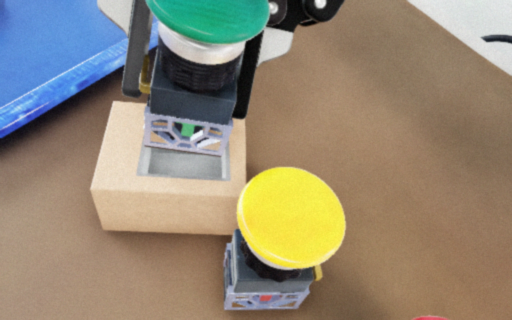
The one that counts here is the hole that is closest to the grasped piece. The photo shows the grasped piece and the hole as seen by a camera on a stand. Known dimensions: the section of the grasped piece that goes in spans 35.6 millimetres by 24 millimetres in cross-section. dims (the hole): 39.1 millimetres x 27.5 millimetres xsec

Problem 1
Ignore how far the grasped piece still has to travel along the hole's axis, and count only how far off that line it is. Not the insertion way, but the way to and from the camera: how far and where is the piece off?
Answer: 2.4 mm too far from the camera
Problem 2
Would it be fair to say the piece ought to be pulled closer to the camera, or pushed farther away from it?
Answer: pulled
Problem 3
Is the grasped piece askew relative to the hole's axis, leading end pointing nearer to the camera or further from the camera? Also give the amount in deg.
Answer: Further, 6°
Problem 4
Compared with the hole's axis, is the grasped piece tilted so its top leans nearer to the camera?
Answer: Yes
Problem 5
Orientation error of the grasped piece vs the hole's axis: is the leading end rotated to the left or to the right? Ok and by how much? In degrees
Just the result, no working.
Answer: Left, 6°
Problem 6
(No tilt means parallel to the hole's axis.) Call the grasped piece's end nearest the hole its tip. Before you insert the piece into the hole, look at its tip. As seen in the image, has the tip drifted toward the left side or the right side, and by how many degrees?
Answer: The left side, 6 degrees
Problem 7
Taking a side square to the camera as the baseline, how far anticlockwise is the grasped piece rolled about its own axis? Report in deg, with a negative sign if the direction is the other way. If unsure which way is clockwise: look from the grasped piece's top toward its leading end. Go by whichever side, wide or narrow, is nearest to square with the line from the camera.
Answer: 4
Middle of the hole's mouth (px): x=186, y=152
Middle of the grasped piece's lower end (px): x=185, y=133
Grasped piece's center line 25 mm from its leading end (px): x=192, y=98
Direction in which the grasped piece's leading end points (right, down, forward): [-0.26, 0.51, 0.82]
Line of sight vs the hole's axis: 38°
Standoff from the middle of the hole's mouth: 0.0120 m
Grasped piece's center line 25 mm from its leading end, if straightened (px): x=186, y=93
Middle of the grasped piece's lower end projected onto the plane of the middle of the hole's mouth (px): x=185, y=149
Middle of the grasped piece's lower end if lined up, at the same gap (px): x=186, y=136
